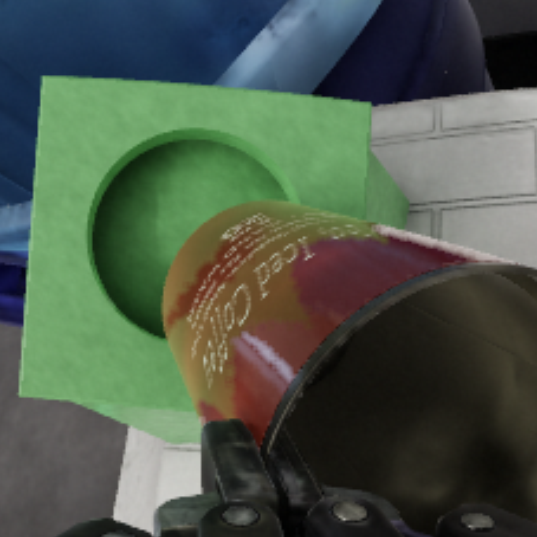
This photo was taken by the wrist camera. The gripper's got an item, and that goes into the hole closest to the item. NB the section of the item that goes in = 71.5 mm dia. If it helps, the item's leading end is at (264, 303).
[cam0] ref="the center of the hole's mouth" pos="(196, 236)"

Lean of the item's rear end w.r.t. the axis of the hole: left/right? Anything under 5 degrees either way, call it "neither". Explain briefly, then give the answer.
Leading end at (264, 303)
50 mm back along its center line: (315, 348)
If it were straight, that would be at (281, 303)
The difference has a component of 35.4 px right
At about 3.58 px/mm, that's 35.4 / 3.58 = 9.9 mm
Its rear end leans asin(9.9 / 50) = 11° that way, so its leading end points left
=> right

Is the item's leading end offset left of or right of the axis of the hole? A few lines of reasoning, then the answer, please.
Leading end at (264, 303), hole at (196, 236)
Gap along the axis ≈ 15.7 mm
Pushed straight in, it lands at (259, 303)
Its miss has a component of 63.4 px right
Scale that way ≈ 2.89 px/mm
Offset = 63.4 / 2.89 = 21.9 mm
=> right

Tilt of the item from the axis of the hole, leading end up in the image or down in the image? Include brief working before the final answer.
Leading end at (264, 303)
50 mm back along its center line: (315, 348)
If it were straight, that would be at (281, 303)
The difference has a component of 44.0 px down in the image
At about 3.64 px/mm, that's 44.0 / 3.64 = 12.1 mm
Its rear end leans asin(12.1 / 50) = 14° that way, so its leading end points up in the image
=> up

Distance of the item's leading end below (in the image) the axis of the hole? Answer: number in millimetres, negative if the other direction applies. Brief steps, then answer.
Leading end at (264, 303), hole at (196, 236)
Gap along the axis ≈ 15.7 mm
Pushed straight in, it lands at (259, 303)
Its miss has a component of 65.5 px down in the image
Scale that way ≈ 2.89 px/mm
Offset = 65.5 / 2.89 = 22.7 mm
=> +22.7
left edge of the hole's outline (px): (86, 236)
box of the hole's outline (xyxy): [86, 128, 306, 346]
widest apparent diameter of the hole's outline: 221 px
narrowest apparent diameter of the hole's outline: 216 px
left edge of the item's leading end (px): (161, 306)
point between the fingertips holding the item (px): (240, 464)
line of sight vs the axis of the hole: 4 degrees
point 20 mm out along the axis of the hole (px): (198, 232)
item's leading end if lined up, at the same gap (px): (197, 233)
